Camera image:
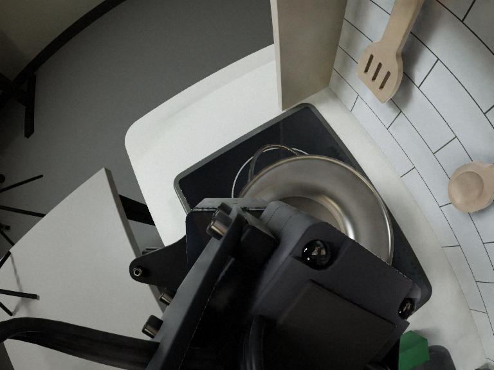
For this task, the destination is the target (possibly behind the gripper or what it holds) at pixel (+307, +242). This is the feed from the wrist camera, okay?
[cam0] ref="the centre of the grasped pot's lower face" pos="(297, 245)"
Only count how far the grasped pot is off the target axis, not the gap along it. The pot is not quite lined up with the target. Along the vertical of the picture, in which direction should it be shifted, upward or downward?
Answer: Upward

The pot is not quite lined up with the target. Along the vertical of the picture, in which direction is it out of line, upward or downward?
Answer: Downward

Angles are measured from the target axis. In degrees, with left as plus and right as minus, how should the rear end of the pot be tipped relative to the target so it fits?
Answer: +12.3°

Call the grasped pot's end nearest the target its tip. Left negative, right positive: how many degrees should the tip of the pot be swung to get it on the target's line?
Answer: 12.3°

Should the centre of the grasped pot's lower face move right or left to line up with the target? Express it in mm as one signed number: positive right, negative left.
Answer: 12.0

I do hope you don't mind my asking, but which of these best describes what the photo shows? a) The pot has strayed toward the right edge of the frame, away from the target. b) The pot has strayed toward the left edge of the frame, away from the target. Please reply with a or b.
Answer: b

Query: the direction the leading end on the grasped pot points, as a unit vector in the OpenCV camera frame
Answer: [-0.08, 0.29, 0.95]

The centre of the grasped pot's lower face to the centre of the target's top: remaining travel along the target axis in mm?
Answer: Unclear when looking along the axis: roughly 36 to 62 mm. A side view would settle it.

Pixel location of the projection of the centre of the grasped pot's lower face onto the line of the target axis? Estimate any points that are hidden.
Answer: (311, 240)

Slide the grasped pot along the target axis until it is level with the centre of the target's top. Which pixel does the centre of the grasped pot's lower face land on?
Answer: (295, 246)
